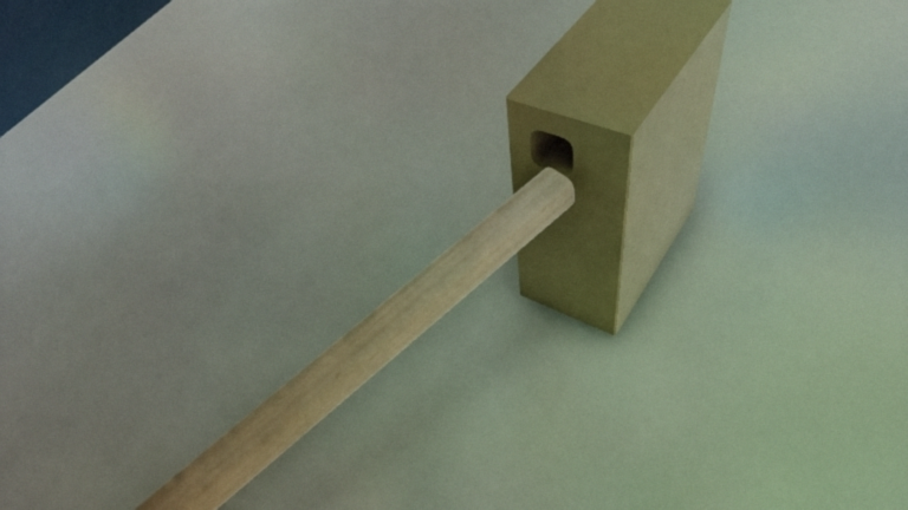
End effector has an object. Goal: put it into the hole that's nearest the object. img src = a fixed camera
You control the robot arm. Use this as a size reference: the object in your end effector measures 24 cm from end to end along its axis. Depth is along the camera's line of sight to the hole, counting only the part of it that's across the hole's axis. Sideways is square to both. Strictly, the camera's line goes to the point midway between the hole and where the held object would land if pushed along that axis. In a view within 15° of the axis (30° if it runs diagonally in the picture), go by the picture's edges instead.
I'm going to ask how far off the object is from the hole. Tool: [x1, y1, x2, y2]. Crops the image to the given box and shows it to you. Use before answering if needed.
[450, 120, 650, 320]
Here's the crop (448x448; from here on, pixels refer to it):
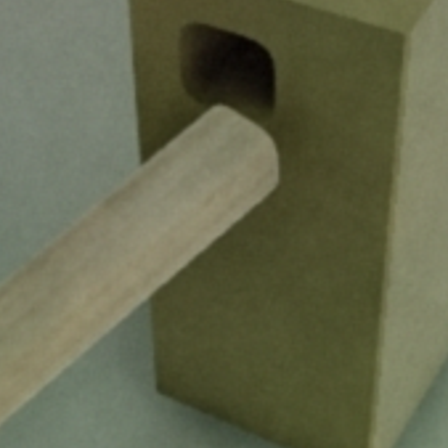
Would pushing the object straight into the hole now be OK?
Not yet. Swing the object's rear end 11° right and 13° towards the camera, pivoting on its leading end. Shift the object 5.5 mm left and 1.4 mm towards the camera. Then slide it straight in.
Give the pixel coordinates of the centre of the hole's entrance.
(226, 72)
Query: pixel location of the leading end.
(249, 143)
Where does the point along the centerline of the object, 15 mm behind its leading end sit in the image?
(127, 246)
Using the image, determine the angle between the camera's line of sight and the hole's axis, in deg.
48
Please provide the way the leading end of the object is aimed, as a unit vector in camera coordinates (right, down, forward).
[0.74, -0.61, 0.28]
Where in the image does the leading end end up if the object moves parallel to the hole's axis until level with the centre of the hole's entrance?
(268, 119)
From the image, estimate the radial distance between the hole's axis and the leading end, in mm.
5.6
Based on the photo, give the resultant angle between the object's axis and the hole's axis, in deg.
17
